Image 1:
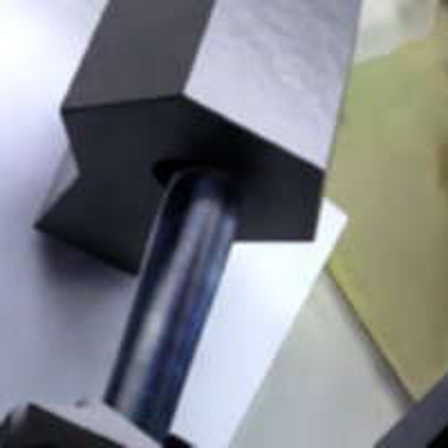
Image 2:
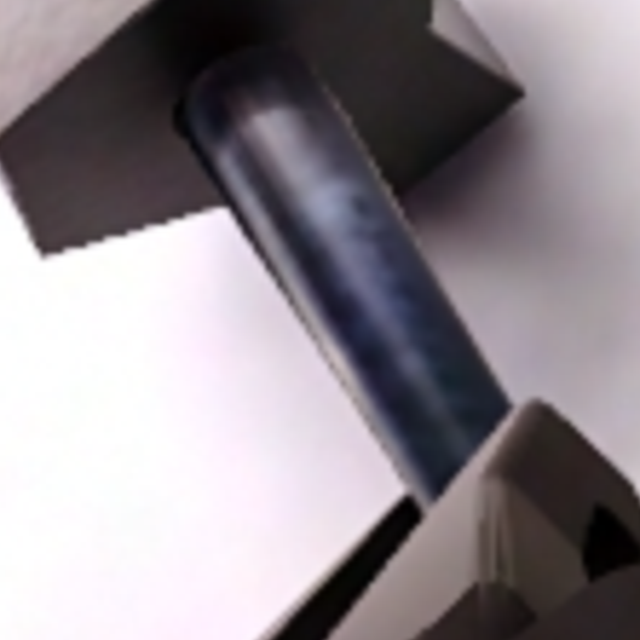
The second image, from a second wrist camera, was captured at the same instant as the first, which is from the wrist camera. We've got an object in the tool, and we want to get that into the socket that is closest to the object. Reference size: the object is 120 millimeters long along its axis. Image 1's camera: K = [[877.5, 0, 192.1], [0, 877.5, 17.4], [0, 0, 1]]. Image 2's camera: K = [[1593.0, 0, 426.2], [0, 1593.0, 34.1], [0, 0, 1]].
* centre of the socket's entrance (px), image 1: x=190, y=180
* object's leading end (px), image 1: x=210, y=182
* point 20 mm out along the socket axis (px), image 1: x=161, y=268
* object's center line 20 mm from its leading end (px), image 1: x=180, y=273
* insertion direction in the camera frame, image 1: [0.28, -0.76, 0.59]
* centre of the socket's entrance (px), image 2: x=237, y=92
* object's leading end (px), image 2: x=235, y=79
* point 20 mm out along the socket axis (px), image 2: x=329, y=234
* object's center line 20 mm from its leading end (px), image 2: x=327, y=227
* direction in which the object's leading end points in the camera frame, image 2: [-0.52, -0.76, 0.38]
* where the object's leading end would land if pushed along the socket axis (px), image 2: x=230, y=71
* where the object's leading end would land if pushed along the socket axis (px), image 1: x=212, y=177

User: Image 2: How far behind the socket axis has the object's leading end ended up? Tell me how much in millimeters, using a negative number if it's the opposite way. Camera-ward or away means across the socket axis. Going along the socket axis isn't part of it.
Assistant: -6

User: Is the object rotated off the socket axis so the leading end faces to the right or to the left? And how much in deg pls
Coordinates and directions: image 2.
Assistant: 1° right
